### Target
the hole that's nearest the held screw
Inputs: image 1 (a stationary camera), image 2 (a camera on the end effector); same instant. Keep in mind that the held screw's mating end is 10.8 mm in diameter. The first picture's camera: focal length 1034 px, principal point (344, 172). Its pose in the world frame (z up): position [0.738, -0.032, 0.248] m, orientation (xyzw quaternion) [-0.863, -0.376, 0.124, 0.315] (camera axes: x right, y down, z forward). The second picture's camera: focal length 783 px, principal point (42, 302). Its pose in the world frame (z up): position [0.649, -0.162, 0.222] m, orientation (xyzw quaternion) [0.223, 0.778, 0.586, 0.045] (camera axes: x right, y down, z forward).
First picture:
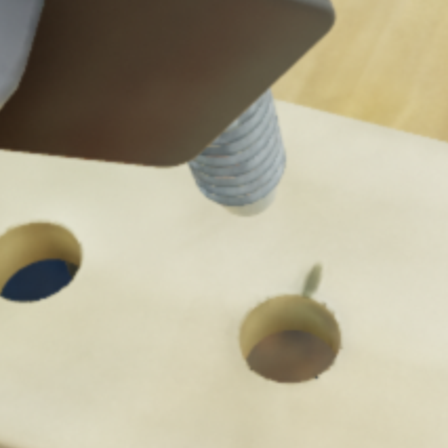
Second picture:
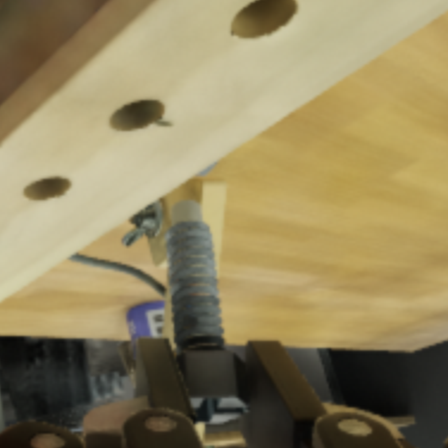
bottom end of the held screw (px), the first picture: (248, 191)
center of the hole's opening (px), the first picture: (290, 336)
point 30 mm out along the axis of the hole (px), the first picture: (285, 207)
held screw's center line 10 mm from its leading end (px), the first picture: (236, 153)
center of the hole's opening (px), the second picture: (137, 116)
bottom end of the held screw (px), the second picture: (185, 207)
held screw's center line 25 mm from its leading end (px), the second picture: (195, 300)
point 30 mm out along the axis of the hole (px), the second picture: (165, 222)
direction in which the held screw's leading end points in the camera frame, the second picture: [0.00, -0.89, 0.45]
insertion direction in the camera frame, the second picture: [-0.19, -0.93, 0.31]
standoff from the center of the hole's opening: 28.5 mm
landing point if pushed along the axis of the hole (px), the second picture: (157, 106)
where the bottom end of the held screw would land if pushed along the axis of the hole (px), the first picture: (257, 314)
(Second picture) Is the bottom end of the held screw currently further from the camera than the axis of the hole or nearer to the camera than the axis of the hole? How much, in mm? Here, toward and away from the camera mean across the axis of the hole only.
1.9 mm nearer
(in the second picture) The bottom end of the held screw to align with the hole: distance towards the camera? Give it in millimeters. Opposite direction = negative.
-1.9
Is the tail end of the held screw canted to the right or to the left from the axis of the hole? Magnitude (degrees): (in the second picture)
8° left
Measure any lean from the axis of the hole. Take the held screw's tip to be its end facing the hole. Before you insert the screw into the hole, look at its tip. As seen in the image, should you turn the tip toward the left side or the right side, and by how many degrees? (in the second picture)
The left side, 8 degrees
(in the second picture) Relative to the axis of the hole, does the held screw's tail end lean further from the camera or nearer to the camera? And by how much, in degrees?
11° nearer
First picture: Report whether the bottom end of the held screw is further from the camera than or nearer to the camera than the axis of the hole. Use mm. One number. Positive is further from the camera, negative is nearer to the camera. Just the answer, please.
4.0
